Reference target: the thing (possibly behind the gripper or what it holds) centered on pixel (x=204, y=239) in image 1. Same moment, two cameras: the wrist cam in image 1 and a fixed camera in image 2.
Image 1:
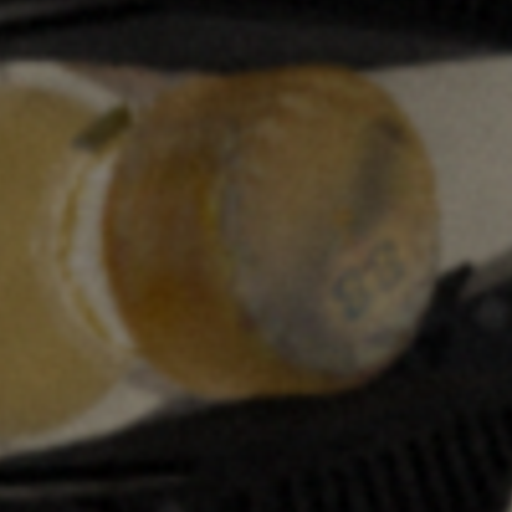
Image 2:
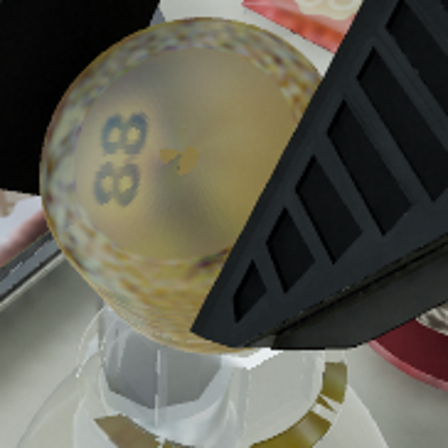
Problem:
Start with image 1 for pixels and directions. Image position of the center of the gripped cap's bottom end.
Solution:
(221, 237)
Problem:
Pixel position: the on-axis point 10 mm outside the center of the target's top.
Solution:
(225, 236)
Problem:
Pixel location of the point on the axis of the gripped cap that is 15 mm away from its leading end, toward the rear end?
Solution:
(326, 228)
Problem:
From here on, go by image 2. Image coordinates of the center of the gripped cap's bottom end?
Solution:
(226, 215)
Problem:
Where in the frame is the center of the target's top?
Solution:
(219, 279)
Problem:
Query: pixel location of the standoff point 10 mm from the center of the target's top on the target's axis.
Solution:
(224, 215)
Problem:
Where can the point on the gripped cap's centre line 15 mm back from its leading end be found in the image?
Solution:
(188, 159)
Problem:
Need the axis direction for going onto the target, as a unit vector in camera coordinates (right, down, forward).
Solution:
[-0.08, 0.64, 0.76]
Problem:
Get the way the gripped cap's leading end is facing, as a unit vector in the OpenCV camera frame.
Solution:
[0.21, 0.28, 0.94]
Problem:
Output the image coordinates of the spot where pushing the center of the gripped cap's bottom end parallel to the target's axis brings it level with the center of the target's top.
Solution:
(221, 278)
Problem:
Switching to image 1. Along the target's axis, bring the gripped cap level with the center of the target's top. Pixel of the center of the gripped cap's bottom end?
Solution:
(200, 240)
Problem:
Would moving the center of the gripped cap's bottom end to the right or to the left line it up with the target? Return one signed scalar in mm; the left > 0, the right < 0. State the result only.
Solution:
-0.4
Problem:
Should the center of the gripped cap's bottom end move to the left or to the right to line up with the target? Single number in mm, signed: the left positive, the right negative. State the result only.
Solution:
-0.4
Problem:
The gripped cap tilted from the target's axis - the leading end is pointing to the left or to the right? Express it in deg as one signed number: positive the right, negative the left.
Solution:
-29
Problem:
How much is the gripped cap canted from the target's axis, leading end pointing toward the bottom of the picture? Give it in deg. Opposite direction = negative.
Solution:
1
